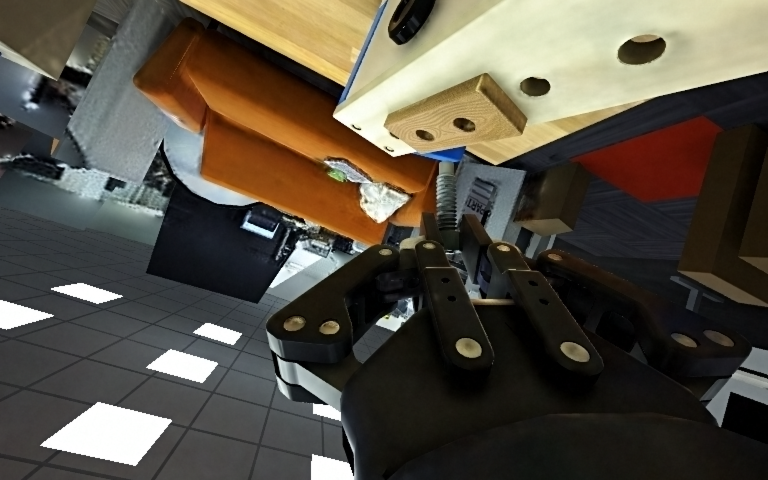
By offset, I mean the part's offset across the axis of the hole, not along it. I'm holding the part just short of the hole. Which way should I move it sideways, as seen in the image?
Right.
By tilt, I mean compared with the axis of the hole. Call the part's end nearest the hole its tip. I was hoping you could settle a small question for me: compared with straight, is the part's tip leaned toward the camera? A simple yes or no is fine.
No
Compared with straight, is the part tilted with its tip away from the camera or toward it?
It's tilted with its tip away from the camera.
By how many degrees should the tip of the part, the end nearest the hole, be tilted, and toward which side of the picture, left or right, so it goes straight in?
20° to the right
